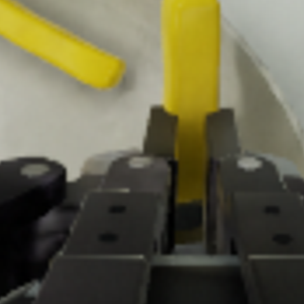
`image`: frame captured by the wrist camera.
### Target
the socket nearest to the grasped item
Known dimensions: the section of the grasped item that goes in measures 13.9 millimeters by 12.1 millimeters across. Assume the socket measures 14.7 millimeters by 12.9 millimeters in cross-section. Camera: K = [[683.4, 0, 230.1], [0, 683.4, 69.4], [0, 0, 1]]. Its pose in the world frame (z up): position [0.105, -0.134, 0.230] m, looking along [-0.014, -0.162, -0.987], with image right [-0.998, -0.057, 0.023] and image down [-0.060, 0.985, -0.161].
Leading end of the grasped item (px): (186, 195)
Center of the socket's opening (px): (174, 217)
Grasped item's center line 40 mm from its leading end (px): (190, 47)
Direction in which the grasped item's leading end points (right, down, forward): [-0.05, 0.96, 0.28]
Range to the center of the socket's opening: 17.5 cm
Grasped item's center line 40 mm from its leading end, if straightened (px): (173, 48)
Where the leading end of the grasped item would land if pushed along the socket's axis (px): (186, 201)
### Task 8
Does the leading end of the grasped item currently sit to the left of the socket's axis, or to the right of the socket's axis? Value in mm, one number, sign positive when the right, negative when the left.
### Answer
3.4
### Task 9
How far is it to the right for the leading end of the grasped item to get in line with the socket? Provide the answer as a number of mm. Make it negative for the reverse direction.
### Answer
-3.4
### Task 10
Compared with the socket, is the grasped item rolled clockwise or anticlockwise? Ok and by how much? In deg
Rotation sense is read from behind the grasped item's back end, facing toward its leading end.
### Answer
Hard to tell from this view: probably between 1 deg anticlockwise and 31 deg anticlockwise. I'd look again from closer, or from another side.
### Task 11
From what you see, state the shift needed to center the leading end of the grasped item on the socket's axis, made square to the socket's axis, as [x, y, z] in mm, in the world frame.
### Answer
[2.4, 3.9, 7.1]
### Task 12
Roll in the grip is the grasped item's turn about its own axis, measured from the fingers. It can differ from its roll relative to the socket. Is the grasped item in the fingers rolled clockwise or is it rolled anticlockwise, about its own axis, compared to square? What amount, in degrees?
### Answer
Can't tell exactly from this view: somewhere between 2 deg anticlockwise and 32 deg anticlockwise. A closer look or another angle would help.
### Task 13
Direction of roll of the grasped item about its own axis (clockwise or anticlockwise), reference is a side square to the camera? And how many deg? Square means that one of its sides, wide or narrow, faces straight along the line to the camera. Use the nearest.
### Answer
Unclear from this view: probably between 5 deg clockwise and 25 deg anticlockwise. A closer look or another angle would help.
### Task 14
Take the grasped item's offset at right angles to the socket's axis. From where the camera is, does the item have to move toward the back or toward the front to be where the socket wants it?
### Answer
front
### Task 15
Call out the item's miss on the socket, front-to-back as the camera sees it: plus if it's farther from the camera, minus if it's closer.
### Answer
+7.8 mm
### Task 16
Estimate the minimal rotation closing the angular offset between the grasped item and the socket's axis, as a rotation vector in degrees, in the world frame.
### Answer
[-1, 3, 5]
